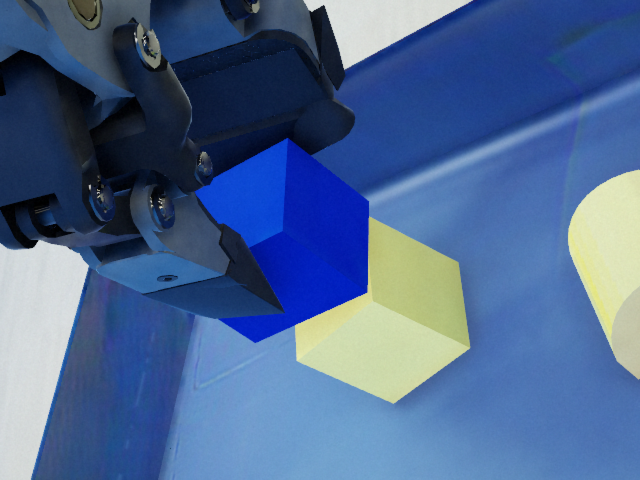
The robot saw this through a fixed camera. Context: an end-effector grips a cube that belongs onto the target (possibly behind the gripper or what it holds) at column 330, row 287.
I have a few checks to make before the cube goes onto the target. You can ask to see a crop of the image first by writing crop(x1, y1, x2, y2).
crop(110, 100, 420, 410)
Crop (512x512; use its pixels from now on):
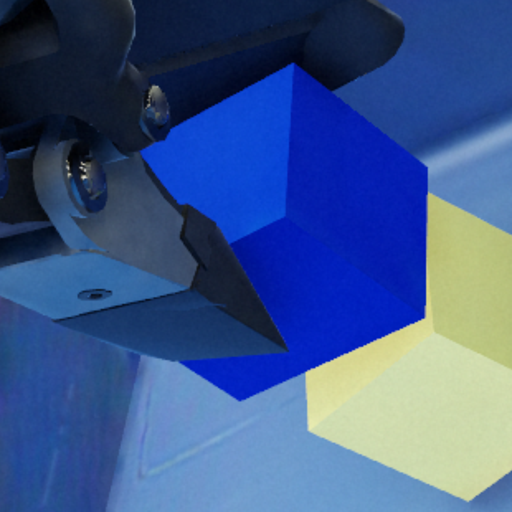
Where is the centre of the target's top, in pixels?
[363, 309]
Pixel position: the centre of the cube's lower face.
[333, 284]
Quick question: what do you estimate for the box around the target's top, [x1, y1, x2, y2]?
[300, 187, 433, 432]
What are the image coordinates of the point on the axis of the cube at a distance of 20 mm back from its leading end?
[242, 220]
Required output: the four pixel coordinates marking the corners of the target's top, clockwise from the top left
[300, 288], [420, 187], [433, 332], [306, 432]
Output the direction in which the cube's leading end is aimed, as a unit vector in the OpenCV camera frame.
[0.65, 0.47, 0.60]
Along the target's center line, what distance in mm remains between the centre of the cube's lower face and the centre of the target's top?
4.2 mm
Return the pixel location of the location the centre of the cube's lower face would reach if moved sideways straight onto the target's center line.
[341, 298]
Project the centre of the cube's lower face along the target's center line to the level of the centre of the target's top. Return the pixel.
[355, 295]
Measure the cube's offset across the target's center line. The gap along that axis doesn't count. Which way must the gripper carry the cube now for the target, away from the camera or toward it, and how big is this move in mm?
Toward the camera, 3.8 mm.
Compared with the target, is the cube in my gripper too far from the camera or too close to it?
It's too far from the camera.
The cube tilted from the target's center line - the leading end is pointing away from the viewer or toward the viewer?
away
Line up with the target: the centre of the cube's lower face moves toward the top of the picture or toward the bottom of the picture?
down
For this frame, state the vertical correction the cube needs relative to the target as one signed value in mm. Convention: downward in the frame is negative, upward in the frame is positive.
-1.2 mm
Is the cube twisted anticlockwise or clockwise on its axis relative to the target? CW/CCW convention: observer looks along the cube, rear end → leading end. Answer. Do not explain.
clockwise
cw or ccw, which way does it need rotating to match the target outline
ccw
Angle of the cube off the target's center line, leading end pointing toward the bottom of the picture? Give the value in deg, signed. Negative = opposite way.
7
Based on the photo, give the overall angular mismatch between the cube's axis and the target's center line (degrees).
10°
